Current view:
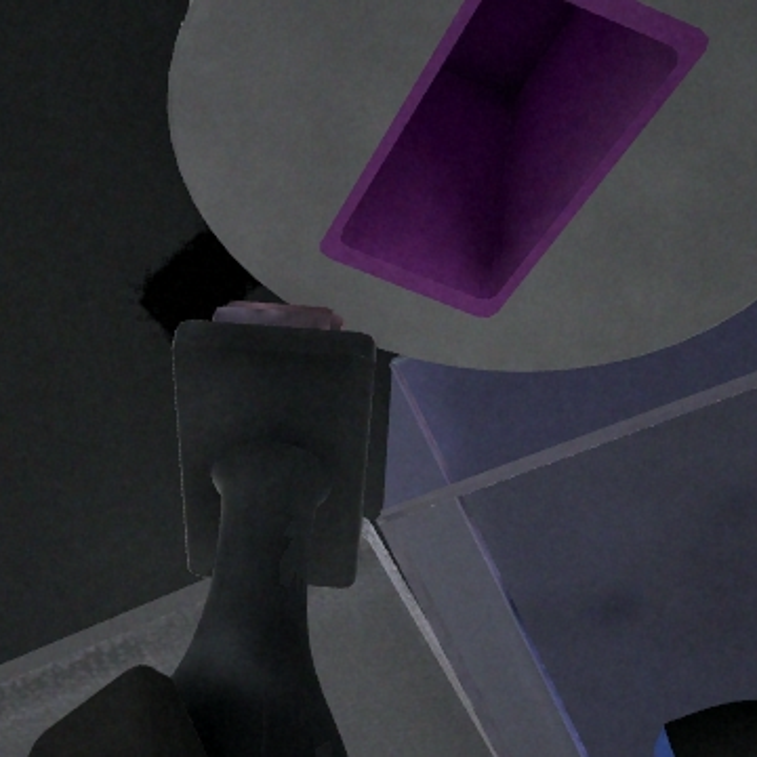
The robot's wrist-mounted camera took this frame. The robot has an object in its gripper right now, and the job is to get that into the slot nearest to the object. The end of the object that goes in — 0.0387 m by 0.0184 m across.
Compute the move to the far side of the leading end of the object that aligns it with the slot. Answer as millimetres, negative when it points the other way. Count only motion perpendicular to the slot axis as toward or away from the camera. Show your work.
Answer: Leading end at (279, 413), slot at (494, 156)
Gap along the axis ≈ 23.6 mm
Pushed straight in, it lands at (316, 252)
Its miss has a component of 124.0 px to the far side
Scale that way ≈ 6.76 px/mm
Offset = 124.0 / 6.76 = 18.3 mm
Answer: -18.3
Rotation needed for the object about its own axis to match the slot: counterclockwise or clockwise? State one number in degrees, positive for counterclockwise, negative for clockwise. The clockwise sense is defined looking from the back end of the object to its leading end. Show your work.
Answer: Across its leading end, its midline runs from (219, 408) to (339, 417)
Matched to the slot, that would run from (222, 395) to (335, 430)
So it's rolled about 20° counterclockwise
Answer: -20
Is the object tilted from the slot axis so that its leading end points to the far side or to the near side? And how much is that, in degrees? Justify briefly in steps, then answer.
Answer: If it were straight, the object would be seen about 53° from end-on
It's seen about 51° from end-on
Its back end leans 53 - 51 = 2° to the near side, so its leading end points to the far side
Answer: 2 degrees to the far side
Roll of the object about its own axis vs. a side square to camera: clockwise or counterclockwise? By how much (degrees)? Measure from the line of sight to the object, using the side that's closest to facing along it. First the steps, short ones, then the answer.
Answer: Across its leading end, its midline runs from (219, 408) to (339, 417)
Square to the camera, that would run from (219, 406) to (339, 420)
So it's rolled about 4° counterclockwise
Answer: 4 degrees counterclockwise
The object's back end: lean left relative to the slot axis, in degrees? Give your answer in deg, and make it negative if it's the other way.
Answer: -5
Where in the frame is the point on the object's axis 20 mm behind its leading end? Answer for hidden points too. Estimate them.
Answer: (260, 576)
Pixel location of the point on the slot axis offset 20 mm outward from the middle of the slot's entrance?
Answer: (475, 297)
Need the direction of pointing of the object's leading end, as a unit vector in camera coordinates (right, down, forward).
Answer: [0.12, -0.75, 0.65]
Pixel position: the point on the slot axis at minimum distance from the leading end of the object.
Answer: (472, 326)
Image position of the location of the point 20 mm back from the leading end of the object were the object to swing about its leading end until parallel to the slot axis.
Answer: (241, 576)
